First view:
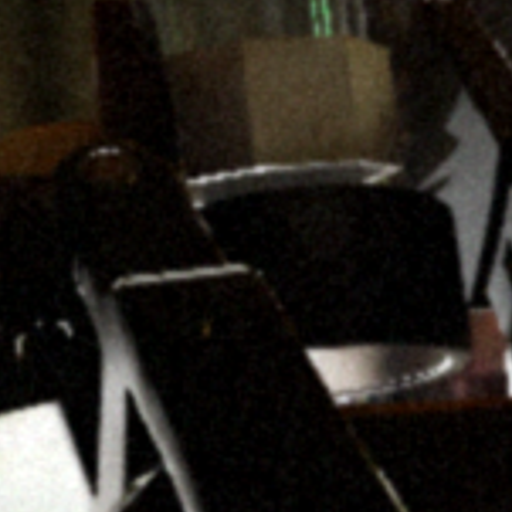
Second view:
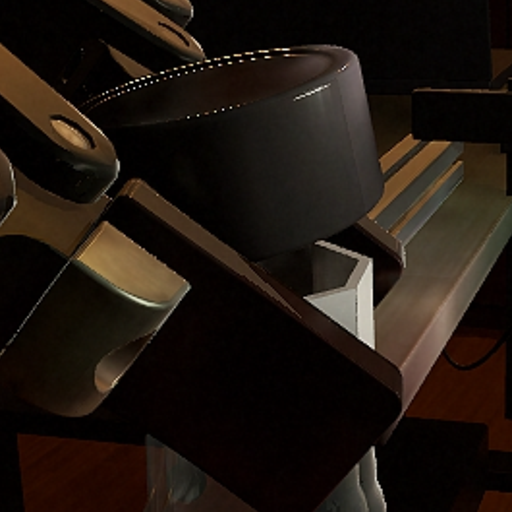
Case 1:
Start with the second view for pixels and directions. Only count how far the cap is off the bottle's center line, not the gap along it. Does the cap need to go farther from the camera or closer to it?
Closer to the camera, by 2.7 mm.

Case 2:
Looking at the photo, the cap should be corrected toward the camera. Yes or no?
Yes

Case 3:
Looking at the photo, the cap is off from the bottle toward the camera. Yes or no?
No

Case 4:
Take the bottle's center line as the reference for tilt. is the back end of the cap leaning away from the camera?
no

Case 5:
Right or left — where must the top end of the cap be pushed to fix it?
It must be pushed to the right.

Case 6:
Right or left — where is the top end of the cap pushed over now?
It is pushed over to the left.
